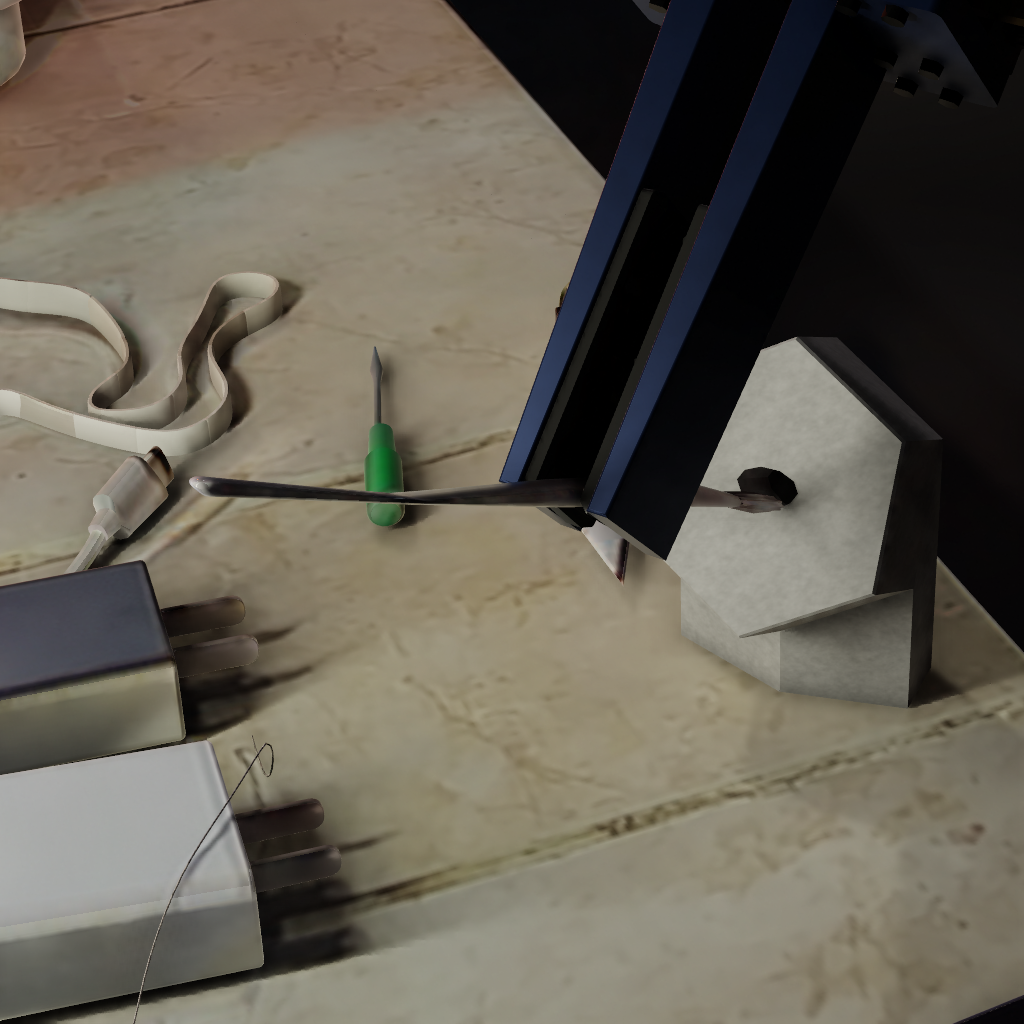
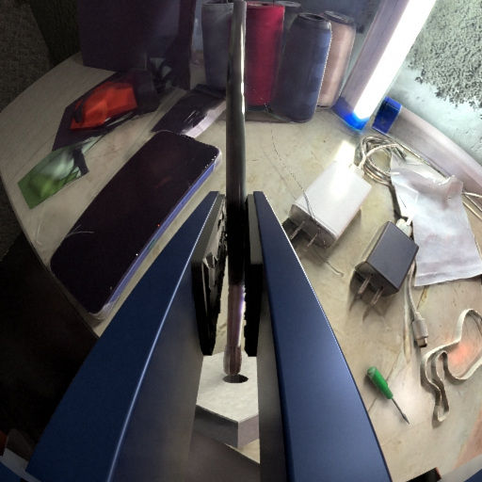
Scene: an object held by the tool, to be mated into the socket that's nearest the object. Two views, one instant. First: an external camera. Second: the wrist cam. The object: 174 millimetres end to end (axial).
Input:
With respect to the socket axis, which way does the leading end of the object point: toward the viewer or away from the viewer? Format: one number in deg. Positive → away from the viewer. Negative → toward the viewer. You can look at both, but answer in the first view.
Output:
1
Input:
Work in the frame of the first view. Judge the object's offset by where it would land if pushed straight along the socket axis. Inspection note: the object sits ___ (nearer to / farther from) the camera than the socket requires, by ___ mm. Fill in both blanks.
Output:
Nearer to, 0.8 mm
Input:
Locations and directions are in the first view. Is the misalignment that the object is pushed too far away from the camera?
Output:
No
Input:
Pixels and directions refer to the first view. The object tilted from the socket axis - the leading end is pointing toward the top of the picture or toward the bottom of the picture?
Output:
down
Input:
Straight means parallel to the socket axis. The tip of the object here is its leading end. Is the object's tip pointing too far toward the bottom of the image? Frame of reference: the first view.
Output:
Yes
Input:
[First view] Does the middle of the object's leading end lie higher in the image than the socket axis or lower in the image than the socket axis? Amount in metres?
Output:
lower, 0.0025 m
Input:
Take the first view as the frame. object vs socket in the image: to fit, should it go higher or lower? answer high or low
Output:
high
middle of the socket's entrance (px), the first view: (766, 488)
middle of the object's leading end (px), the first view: (769, 502)
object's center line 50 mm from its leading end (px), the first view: (642, 499)
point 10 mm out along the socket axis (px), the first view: (742, 490)
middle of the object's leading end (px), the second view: (232, 374)
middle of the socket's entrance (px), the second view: (235, 378)
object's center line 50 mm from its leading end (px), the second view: (233, 270)
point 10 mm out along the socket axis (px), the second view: (235, 361)
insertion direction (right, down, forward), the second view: [-0.02, 0.99, 0.10]
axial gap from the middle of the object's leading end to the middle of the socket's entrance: 0.0010 m
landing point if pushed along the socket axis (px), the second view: (232, 375)
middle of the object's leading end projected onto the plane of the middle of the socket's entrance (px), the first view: (772, 502)
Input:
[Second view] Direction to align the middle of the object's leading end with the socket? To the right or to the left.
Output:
right
